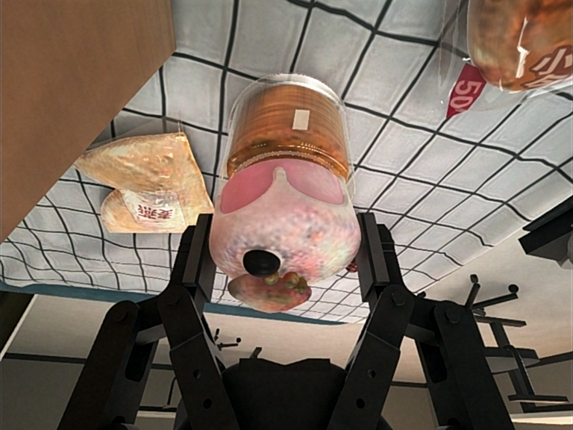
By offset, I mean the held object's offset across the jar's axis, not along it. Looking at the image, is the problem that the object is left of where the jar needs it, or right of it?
It's left of it.
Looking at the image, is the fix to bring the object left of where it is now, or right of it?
The fix is to bring it right.
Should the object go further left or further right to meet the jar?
right
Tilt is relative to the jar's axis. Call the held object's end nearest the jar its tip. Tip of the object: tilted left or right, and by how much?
Left by 6°
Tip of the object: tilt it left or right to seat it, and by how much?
Right by 6°
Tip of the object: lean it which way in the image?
Right
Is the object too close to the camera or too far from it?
Too close
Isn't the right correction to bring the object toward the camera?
No
